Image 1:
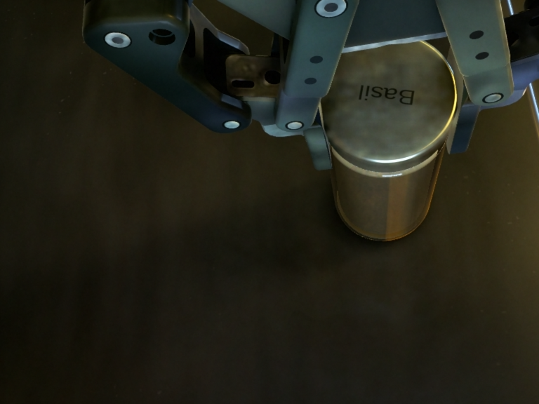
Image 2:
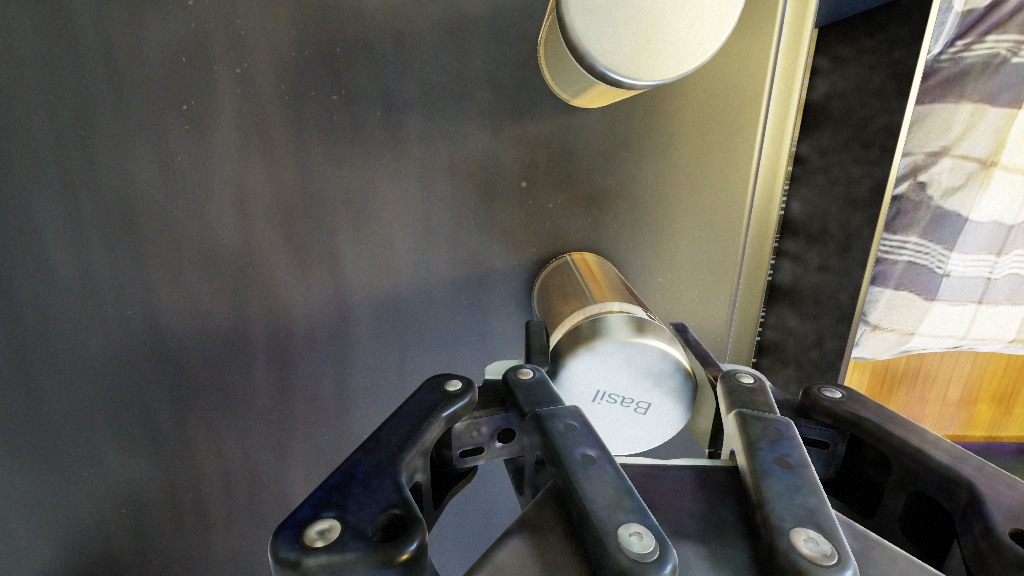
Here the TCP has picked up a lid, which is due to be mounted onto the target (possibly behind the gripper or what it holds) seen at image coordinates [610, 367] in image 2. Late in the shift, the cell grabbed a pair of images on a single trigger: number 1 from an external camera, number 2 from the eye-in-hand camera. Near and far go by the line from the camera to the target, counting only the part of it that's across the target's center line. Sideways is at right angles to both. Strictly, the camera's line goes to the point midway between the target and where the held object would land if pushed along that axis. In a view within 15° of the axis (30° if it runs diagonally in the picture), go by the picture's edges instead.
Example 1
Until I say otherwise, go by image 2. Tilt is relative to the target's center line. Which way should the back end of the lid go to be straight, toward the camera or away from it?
Toward the camera, by 8°.

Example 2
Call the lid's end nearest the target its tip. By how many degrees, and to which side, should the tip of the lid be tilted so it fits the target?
6° to the left

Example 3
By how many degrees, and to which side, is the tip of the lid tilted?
6° to the right

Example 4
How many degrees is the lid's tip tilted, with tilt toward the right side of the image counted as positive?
6°
